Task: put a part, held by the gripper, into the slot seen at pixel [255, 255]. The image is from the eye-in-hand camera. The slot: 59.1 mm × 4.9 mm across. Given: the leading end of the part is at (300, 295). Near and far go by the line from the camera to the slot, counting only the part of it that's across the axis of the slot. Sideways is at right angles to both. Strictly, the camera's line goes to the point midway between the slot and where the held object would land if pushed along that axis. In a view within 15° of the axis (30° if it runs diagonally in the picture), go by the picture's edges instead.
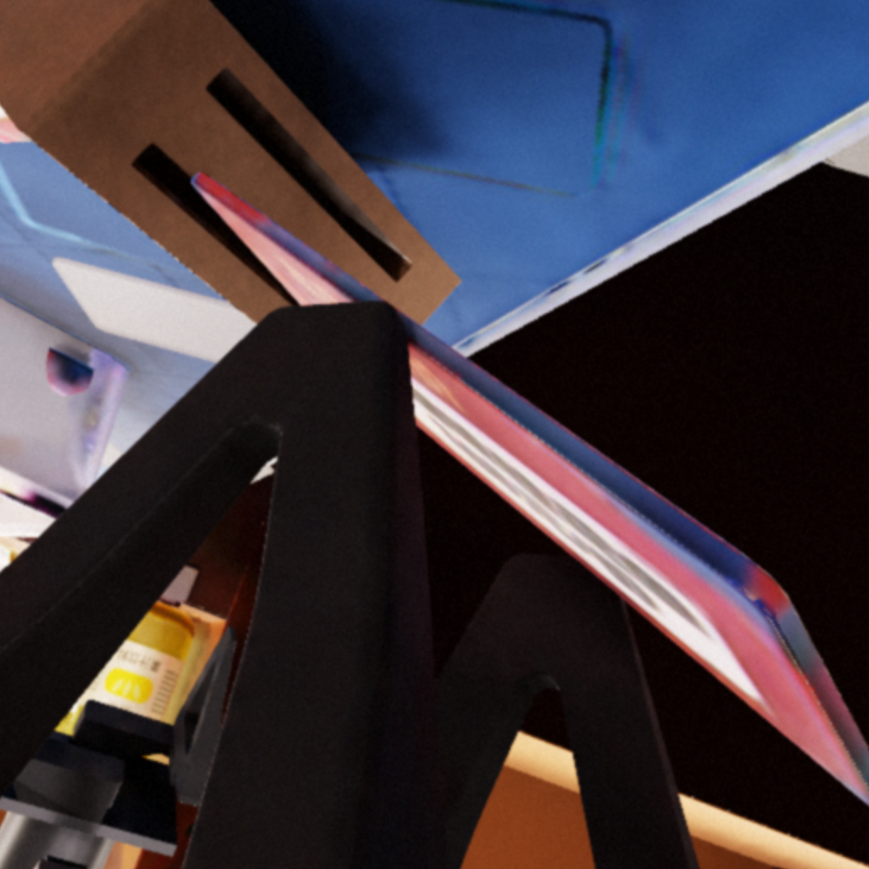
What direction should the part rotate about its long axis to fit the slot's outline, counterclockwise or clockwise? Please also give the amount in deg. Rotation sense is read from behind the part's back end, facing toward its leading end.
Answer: Counterclockwise, 5°
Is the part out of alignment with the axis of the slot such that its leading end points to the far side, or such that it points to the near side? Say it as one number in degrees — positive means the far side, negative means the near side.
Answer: 0
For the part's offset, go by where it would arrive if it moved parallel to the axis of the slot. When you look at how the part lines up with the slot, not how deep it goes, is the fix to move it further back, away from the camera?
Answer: Yes
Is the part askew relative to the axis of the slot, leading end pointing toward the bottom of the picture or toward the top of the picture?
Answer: Down
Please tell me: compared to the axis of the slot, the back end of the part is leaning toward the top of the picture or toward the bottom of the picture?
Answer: Up
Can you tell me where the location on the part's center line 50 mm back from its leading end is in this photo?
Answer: (525, 473)
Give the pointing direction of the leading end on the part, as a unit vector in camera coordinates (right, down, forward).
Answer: [-0.58, -0.32, 0.75]
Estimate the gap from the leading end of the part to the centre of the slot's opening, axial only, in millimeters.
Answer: 28.2 mm
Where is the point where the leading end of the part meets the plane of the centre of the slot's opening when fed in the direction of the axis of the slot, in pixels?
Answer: (226, 223)
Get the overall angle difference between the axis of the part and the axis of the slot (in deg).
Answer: 3°
